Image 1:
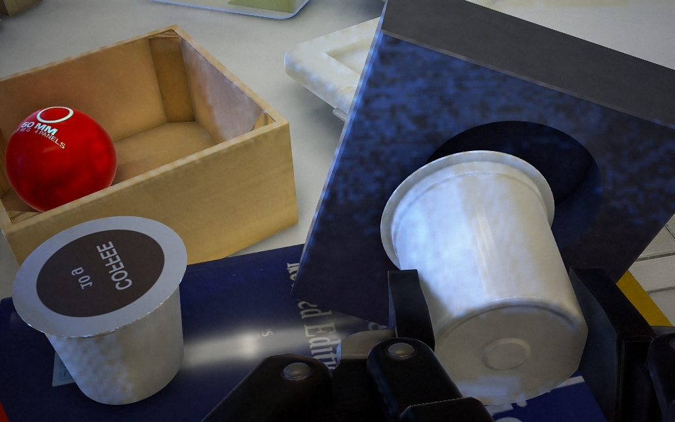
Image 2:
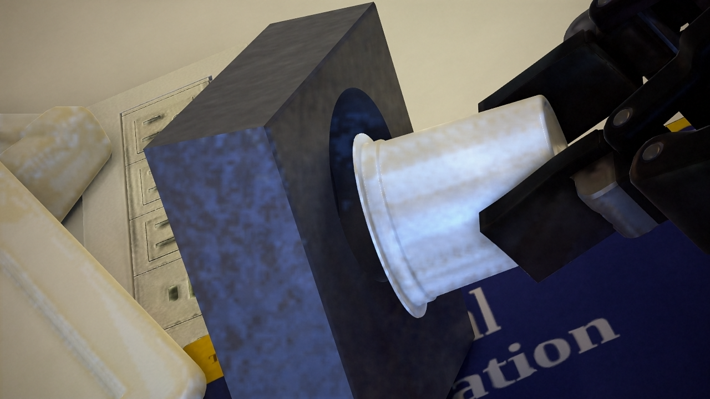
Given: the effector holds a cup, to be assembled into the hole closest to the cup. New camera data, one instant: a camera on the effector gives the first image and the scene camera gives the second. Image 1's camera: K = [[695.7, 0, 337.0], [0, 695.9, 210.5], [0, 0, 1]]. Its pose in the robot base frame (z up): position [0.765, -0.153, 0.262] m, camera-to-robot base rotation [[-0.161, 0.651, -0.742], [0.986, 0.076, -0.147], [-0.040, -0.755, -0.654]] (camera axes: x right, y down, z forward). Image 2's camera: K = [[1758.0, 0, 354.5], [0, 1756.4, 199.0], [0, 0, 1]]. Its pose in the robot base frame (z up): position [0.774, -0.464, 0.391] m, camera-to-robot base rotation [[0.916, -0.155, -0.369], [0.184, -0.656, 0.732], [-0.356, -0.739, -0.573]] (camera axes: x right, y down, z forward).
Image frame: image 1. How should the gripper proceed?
Swing the cup's back end 12° left, pivoting on its leading end. Shift the cup 11 mm right and 5 mm towards the camera. Then push it straight in.
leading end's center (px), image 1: [466, 222]
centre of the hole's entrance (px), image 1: [507, 197]
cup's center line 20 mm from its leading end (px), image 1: [481, 273]
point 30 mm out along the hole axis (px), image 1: [509, 276]
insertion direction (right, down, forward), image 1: [0.16, -0.65, 0.74]
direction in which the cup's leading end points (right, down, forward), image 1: [-0.04, -0.63, 0.77]
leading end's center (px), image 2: [389, 225]
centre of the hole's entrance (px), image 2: [369, 184]
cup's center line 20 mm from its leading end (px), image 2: [464, 201]
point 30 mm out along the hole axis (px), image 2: [481, 165]
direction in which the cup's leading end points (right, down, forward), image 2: [-0.92, 0.31, 0.23]
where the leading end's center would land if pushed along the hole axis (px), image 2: [370, 228]
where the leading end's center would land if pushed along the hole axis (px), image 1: [467, 210]

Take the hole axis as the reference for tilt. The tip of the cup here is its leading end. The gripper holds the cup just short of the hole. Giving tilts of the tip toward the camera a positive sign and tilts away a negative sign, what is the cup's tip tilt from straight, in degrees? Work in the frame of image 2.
+8°

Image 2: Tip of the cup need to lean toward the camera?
No

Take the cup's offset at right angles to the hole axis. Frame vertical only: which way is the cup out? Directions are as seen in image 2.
Toward the bottom

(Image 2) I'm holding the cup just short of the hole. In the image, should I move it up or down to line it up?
up

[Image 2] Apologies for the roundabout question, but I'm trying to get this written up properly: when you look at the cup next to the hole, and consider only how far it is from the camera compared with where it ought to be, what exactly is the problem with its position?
It's too close to the camera

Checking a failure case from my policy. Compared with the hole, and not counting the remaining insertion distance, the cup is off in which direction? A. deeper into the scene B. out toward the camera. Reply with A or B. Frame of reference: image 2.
B
